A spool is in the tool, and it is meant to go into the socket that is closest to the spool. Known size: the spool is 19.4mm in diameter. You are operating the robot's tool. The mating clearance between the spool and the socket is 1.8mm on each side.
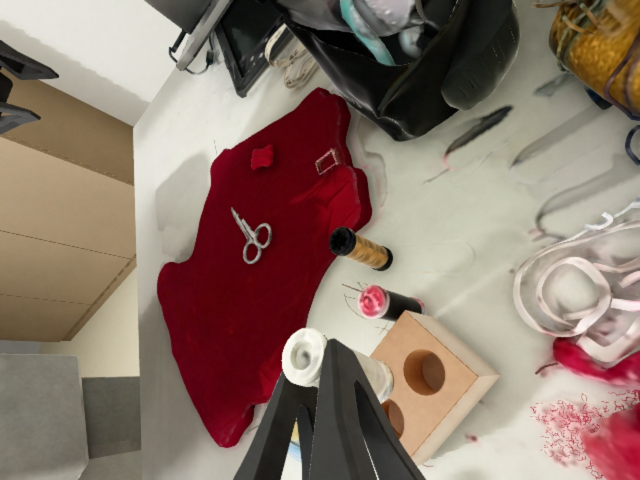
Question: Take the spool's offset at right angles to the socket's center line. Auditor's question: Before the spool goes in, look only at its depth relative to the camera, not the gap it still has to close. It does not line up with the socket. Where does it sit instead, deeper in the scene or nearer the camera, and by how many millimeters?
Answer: Deeper in the scene, 9.4 mm

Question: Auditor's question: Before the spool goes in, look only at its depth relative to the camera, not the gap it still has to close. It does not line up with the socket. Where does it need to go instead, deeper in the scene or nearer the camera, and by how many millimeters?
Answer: Nearer the camera, 9.4 mm

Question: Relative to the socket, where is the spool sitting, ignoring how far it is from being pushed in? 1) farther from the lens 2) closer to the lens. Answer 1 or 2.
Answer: 1

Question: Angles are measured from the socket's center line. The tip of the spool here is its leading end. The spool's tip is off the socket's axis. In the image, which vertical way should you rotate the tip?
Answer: Up

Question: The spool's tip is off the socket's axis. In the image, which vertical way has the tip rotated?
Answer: Down

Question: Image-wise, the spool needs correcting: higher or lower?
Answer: Higher

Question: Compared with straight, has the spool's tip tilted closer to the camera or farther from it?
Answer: Farther from the camera.

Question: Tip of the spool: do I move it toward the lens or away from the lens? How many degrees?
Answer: Toward the lens, 5°

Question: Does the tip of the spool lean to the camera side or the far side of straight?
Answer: It leans to the far side, by 5°.
